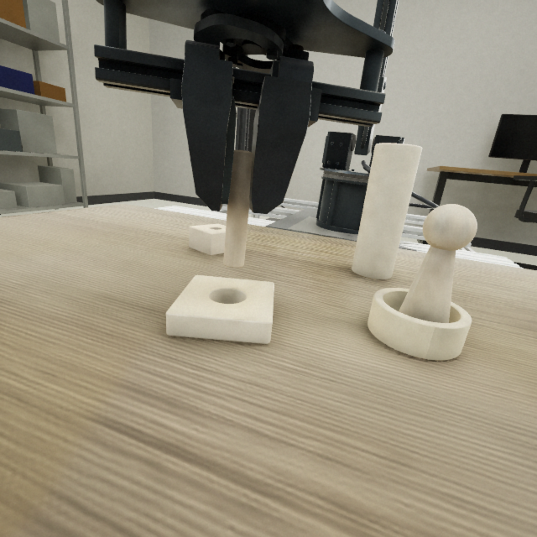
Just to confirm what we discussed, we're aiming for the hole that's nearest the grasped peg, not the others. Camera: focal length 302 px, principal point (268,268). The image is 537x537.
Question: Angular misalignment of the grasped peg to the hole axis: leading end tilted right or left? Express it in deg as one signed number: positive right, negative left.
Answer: -1
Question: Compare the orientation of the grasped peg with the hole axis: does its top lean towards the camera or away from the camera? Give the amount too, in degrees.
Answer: 4° away
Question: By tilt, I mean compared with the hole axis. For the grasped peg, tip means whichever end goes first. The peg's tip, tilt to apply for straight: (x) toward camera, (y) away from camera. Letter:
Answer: y
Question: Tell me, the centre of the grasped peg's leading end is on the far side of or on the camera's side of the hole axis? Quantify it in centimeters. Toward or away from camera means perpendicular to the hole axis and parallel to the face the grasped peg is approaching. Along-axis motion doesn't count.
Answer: 0.67 cm to the camera's side
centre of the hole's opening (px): (227,295)
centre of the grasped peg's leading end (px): (233,265)
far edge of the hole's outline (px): (228,287)
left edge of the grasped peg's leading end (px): (223,264)
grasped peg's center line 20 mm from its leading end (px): (237,219)
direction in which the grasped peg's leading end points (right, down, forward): [-0.11, 0.96, 0.26]
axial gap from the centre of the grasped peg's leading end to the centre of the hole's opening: 1.70 cm
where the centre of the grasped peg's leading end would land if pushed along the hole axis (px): (231,301)
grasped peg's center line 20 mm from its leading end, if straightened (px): (236,219)
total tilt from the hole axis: 4°
